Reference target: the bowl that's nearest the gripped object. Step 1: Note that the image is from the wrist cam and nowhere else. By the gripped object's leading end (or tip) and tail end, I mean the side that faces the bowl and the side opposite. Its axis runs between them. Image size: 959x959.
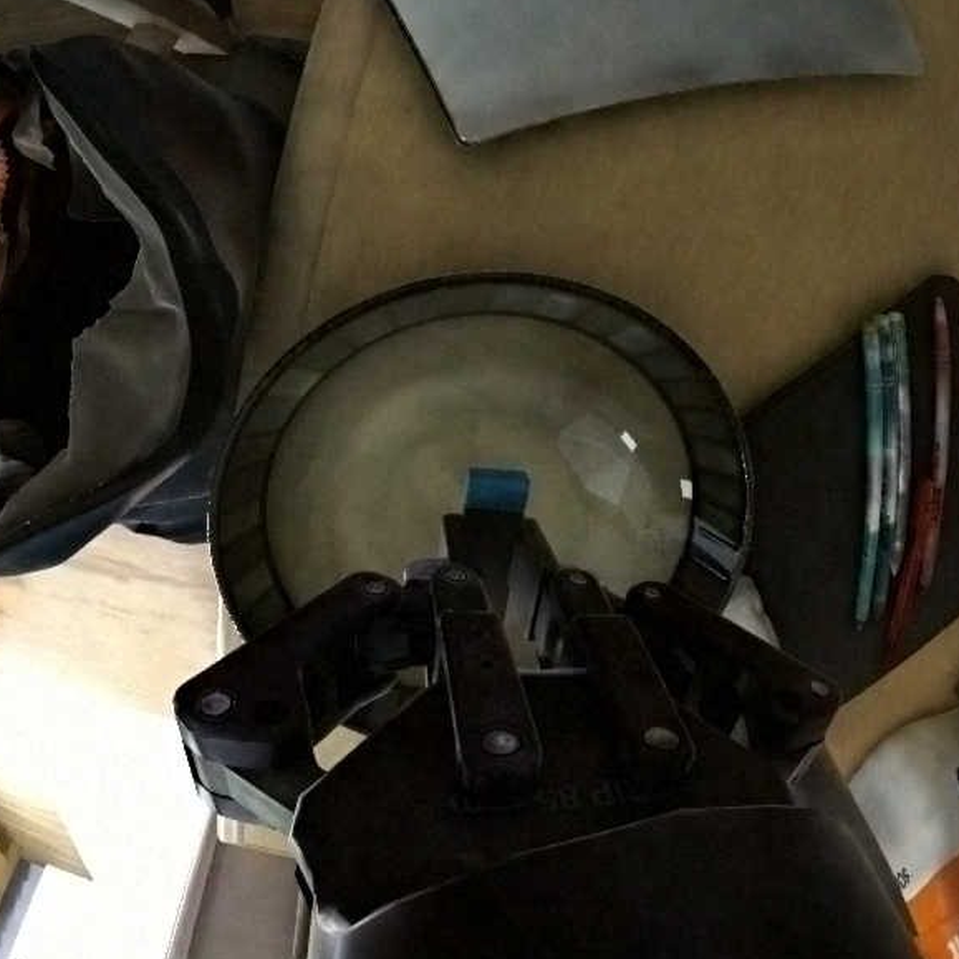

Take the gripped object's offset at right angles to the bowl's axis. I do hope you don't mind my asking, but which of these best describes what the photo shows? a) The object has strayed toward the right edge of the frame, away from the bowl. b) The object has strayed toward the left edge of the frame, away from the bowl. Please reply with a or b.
b
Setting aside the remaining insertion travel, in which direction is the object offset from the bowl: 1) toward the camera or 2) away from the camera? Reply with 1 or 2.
1
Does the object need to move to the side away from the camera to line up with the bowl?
Yes
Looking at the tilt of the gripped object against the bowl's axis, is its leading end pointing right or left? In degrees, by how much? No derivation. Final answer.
left, 1 deg
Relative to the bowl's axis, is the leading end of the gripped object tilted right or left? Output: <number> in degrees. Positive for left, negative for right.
1
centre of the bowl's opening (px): (492, 576)
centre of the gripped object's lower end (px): (482, 568)
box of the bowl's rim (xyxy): [217, 286, 745, 749]
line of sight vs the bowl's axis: 36 deg
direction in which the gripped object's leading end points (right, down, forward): [0.03, -0.51, 0.86]
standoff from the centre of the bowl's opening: 6.8 mm
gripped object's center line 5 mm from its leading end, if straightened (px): (484, 577)
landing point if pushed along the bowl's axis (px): (480, 557)
